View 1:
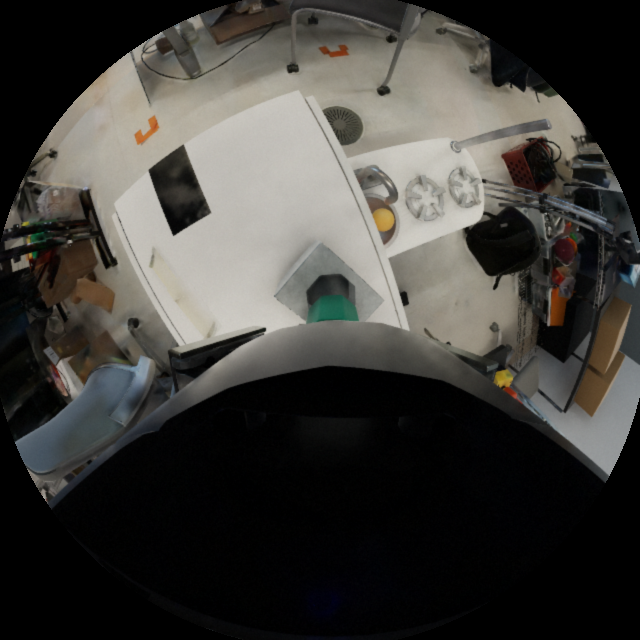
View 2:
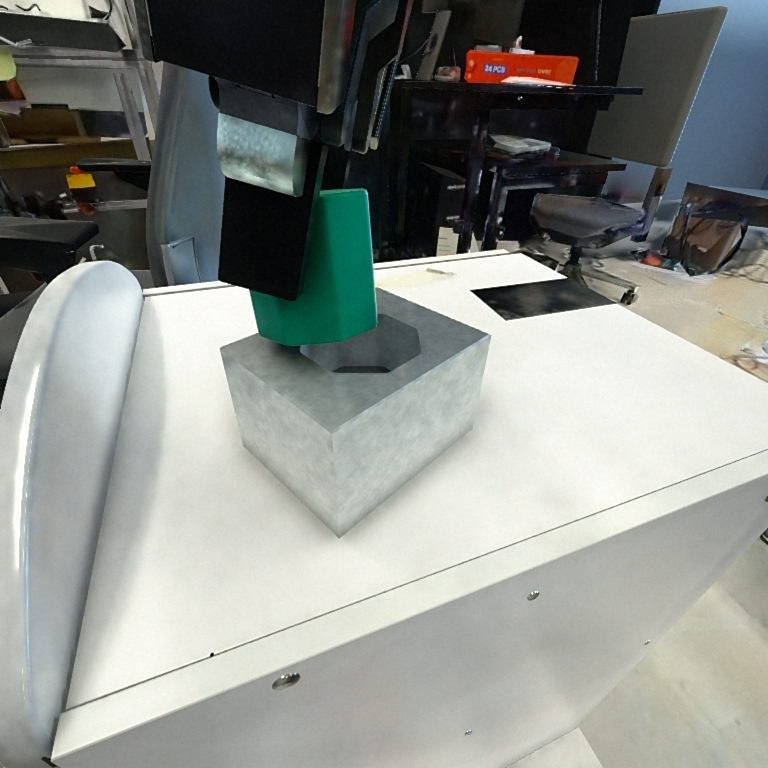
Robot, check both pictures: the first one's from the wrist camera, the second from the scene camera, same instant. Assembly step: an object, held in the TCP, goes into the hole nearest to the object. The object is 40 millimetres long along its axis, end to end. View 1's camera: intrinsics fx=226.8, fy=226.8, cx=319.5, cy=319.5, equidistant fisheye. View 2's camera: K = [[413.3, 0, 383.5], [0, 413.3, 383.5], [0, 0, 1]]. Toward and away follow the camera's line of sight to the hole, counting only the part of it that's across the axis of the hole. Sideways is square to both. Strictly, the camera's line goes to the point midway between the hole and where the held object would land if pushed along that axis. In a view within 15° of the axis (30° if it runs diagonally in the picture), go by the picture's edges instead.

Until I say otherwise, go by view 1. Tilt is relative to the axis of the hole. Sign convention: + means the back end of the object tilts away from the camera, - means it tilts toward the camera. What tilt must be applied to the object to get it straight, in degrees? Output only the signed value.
-2
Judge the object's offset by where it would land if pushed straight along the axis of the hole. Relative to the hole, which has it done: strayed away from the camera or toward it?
away
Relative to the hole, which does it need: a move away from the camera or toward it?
toward
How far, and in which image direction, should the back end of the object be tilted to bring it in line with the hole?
10° to the right
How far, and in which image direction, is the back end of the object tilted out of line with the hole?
10° to the left
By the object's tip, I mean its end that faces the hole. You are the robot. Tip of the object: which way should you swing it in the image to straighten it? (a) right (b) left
b
